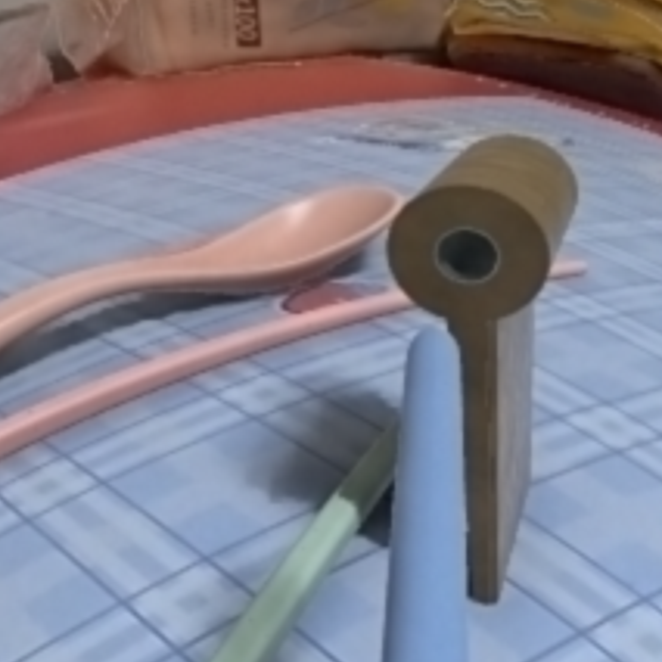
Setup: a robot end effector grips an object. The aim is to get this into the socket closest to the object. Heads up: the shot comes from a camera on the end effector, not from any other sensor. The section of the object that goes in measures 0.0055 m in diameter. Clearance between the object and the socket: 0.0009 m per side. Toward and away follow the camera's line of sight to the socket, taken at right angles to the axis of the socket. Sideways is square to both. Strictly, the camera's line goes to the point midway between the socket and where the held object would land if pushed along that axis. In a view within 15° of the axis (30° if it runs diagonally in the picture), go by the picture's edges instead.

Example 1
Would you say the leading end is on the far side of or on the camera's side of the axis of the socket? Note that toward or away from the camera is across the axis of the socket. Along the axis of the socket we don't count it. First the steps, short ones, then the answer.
Leading end at (433, 333), socket at (466, 255)
Gap along the axis ≈ 22.9 mm
Pushed straight in, it lands at (471, 271)
Its miss has a component of 12.1 px away from the camera
Scale that way ≈ 7.1 px/mm
Offset = 12.1 / 7.1 = 1.7 mm
So: far side
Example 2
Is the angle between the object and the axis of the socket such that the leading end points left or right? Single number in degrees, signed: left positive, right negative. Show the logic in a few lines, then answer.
Leading end at (433, 333)
30 mm back along its center line: (429, 480)
If it were straight, that would be at (359, 466)
The difference has a component of 68.3 px right
At about 12.34 px/mm, that's 68.3 / 12.34 = 5.5 mm
Its rear end leans asin(5.5 / 30) = 11° that way, so its leading end points left
So: +11
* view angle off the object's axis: 25°
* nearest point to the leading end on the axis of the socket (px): (427, 315)
